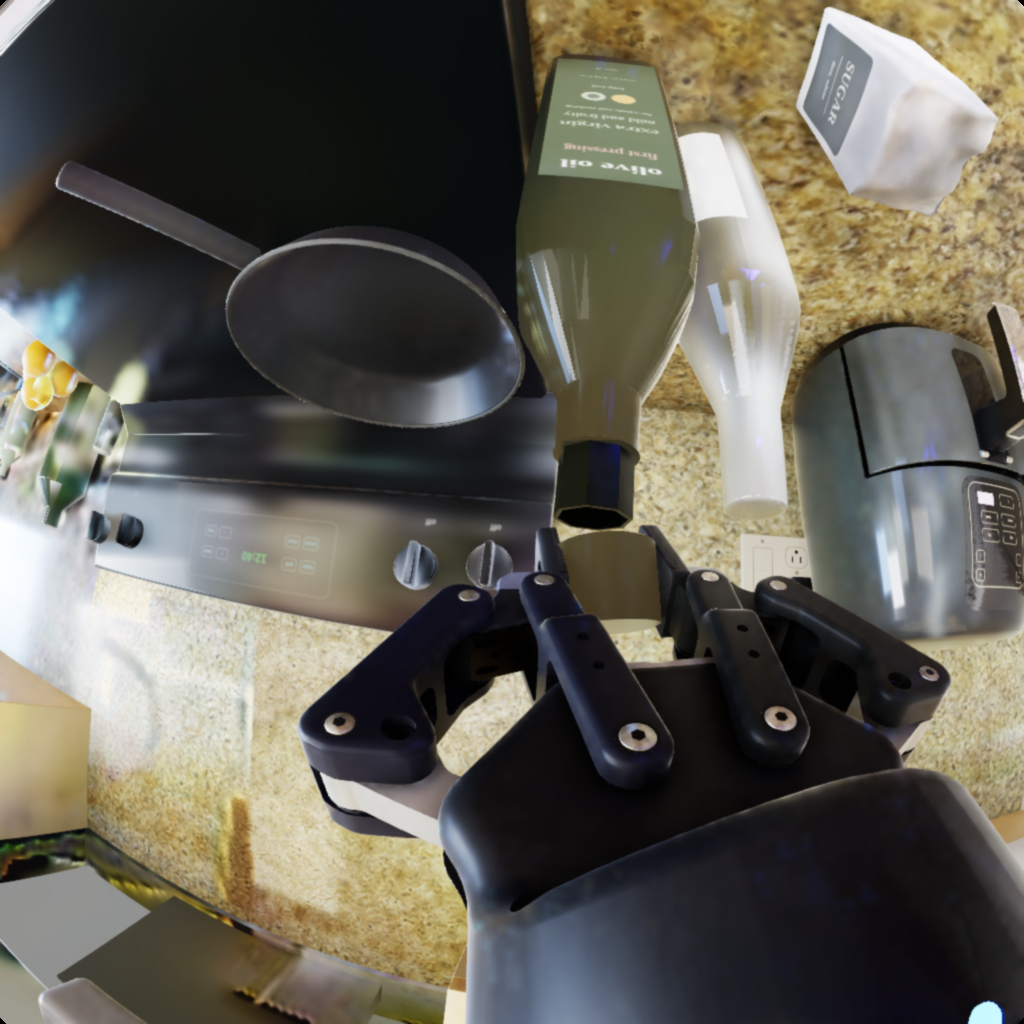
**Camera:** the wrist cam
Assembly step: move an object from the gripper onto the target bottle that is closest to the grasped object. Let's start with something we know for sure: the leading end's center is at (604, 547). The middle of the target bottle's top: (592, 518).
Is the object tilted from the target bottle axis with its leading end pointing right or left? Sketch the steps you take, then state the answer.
Leading end at (604, 547)
20 mm back along its center line: (608, 610)
If it were straight, that would be at (599, 610)
The difference has a component of 8.6 px right
At about 3.28 px/mm, that's 8.6 / 3.28 = 2.6 mm
Its rear end leans asin(2.6 / 20) = 7° that way, so its leading end points left
Final answer: Left

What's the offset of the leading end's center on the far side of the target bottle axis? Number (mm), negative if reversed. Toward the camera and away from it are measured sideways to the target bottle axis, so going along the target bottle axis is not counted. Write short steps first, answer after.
Leading end at (604, 547), target bottle at (592, 518)
Gap along the axis ≈ 10.7 mm
Pushed straight on, it lands at (606, 514)
Its miss has a component of 5.1 px closer to the camera
Scale that way ≈ 0.97 px/mm
Offset = 5.1 / 0.97 = 5.3 mm
Final answer: -5.3

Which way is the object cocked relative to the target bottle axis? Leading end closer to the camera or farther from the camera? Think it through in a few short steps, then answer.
If it were straight, the object would be seen about 75° from end-on
It's seen about 73° from end-on
Its rear end leans 75 - 73 = 2° closer to the camera, so its leading end points farther from the camera
Final answer: Farther
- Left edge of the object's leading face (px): (553, 549)
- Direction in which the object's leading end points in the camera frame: [-0.01, -0.93, 0.37]
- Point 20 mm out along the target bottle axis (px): (587, 578)
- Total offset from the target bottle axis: 7.0 mm
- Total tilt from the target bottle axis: 8°
